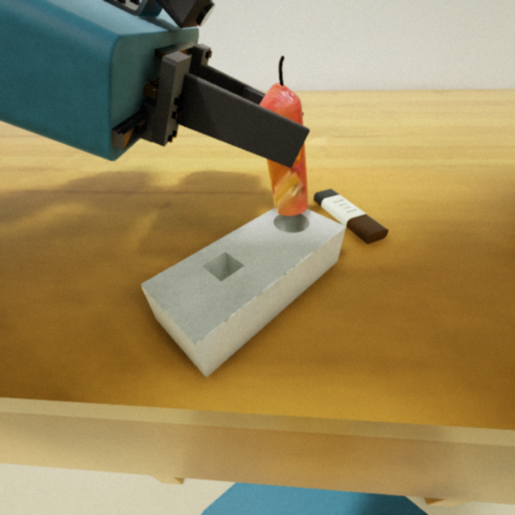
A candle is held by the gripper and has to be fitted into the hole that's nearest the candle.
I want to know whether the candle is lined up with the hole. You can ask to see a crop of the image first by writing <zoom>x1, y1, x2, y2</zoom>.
<zoom>170, 60, 380, 270</zoom>
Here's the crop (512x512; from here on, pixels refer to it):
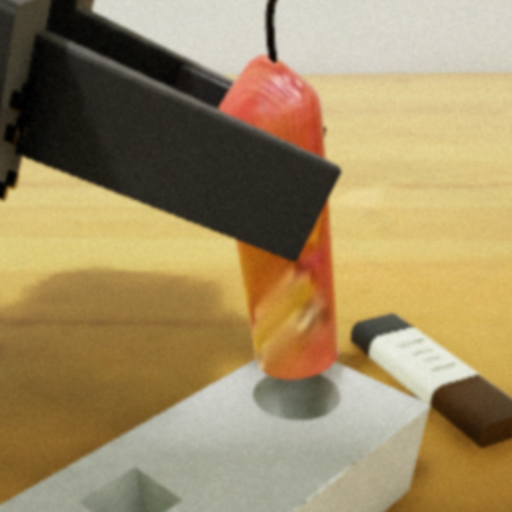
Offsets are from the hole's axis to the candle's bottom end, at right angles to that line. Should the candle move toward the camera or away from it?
toward
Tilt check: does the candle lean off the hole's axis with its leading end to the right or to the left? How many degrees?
9° right
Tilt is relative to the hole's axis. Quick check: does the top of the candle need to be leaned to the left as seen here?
No.
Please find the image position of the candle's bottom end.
(297, 356)
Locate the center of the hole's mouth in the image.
(296, 394)
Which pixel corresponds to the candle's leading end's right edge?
(339, 353)
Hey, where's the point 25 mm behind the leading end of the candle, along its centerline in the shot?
(289, 282)
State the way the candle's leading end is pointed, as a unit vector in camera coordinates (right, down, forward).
[0.18, 0.73, 0.66]
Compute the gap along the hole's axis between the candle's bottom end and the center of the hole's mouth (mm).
6.1
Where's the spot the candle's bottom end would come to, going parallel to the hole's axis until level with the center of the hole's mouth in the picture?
(296, 373)
